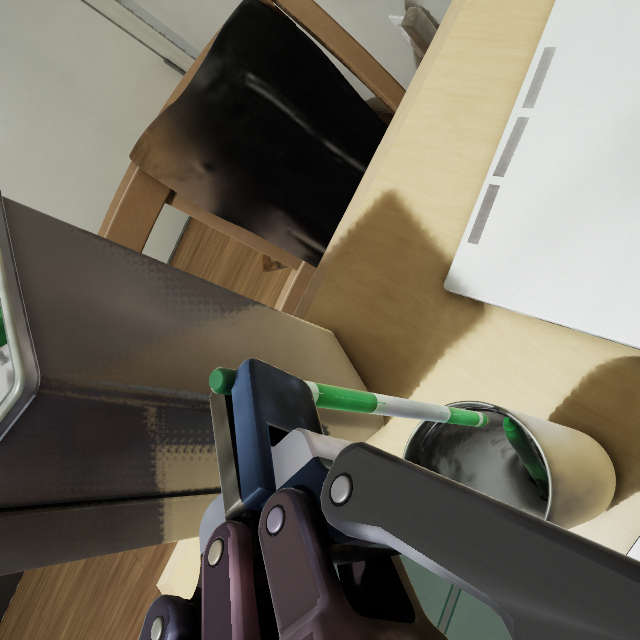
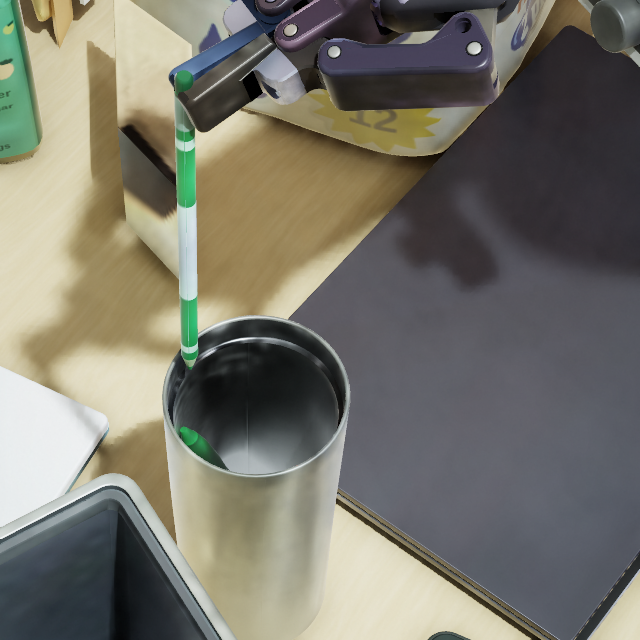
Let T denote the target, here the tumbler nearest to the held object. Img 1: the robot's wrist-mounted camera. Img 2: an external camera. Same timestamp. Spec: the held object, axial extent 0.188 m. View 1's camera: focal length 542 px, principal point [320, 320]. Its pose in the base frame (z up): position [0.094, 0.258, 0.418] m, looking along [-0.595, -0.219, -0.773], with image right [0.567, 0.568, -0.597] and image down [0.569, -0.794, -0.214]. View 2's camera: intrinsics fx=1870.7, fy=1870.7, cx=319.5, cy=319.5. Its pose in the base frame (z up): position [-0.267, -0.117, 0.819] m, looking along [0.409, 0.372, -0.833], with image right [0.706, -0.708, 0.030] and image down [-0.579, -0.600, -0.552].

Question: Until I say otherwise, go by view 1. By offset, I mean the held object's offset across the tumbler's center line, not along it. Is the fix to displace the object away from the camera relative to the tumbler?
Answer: Yes

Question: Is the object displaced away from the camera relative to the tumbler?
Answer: No

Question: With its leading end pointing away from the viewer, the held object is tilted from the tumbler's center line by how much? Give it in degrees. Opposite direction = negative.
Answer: 0

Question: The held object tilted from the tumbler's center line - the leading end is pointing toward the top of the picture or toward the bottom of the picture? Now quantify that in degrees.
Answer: Up, 1°

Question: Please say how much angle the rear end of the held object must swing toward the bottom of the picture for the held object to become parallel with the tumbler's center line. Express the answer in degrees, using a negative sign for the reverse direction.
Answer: -1

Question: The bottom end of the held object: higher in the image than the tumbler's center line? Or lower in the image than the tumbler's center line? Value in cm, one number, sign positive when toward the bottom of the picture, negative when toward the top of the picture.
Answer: -2.94
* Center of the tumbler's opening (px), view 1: [469, 478]
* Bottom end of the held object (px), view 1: [488, 420]
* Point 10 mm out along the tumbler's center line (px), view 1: [462, 478]
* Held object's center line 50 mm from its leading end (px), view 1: [448, 414]
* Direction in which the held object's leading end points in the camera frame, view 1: [0.59, 0.20, 0.78]
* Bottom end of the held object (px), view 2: [189, 368]
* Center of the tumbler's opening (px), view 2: [256, 394]
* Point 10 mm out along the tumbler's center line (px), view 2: [256, 381]
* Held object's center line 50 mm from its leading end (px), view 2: [188, 302]
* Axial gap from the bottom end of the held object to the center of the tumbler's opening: 0.02 cm
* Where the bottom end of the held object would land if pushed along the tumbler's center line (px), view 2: [189, 368]
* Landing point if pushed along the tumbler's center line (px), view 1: [488, 420]
